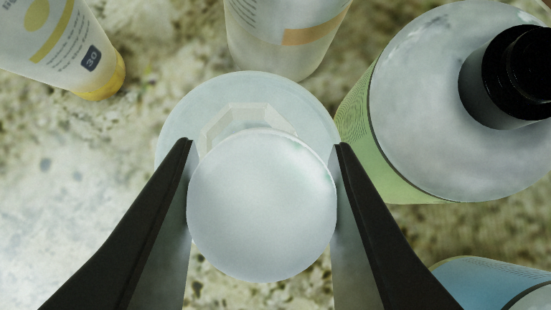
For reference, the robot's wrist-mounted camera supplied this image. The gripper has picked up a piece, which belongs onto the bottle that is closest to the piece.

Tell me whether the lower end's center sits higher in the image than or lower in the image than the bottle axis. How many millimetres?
10 mm lower
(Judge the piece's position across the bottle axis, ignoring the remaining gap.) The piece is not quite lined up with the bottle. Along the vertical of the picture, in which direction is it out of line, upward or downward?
Downward
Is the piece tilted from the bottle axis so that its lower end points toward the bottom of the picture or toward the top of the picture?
up
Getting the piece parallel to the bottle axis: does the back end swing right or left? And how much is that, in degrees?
1 deg right
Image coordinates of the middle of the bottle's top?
(248, 149)
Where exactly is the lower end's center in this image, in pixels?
(262, 194)
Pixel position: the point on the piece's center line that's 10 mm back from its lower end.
(262, 201)
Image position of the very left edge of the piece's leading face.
(195, 194)
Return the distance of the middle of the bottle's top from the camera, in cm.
12.5 cm
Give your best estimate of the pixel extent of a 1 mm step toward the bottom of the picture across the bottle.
4.3
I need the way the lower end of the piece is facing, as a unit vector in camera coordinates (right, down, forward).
[-0.02, -0.07, 1.00]
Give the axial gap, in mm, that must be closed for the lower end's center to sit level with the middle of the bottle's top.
Unclear when looking along the axis: about 3 to 16 mm. A side view would settle it.
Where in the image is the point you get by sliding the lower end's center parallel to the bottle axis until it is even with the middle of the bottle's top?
(262, 195)
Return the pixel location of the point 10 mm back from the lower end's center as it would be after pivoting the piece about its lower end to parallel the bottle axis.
(263, 193)
